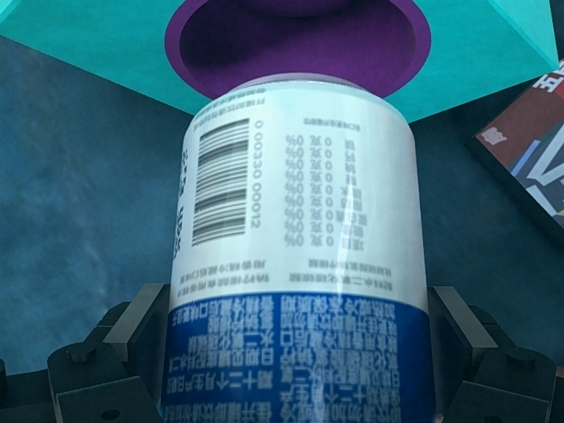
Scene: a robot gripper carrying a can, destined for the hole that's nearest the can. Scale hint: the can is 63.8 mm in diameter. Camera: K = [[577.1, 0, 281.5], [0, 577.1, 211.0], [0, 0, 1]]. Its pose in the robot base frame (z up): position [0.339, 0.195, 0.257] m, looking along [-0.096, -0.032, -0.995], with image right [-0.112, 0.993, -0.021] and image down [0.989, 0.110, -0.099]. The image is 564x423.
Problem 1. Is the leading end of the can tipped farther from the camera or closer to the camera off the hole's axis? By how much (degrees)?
Farther, 4 degrees
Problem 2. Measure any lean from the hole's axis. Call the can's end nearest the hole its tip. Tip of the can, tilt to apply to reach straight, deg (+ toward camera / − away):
4°
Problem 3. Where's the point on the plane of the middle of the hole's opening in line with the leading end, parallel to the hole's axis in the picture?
(298, 57)
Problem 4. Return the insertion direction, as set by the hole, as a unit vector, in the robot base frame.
[-0.97, -0.11, -0.21]
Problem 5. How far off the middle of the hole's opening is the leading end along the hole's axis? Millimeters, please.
21 mm
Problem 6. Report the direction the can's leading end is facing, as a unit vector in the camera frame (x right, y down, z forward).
[0.01, -0.93, 0.37]
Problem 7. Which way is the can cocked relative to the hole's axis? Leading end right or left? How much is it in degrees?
0 degrees
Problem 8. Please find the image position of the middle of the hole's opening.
(297, 57)
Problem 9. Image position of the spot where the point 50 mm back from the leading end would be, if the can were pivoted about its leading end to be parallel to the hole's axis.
(298, 295)
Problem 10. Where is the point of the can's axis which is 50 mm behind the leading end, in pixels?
(297, 292)
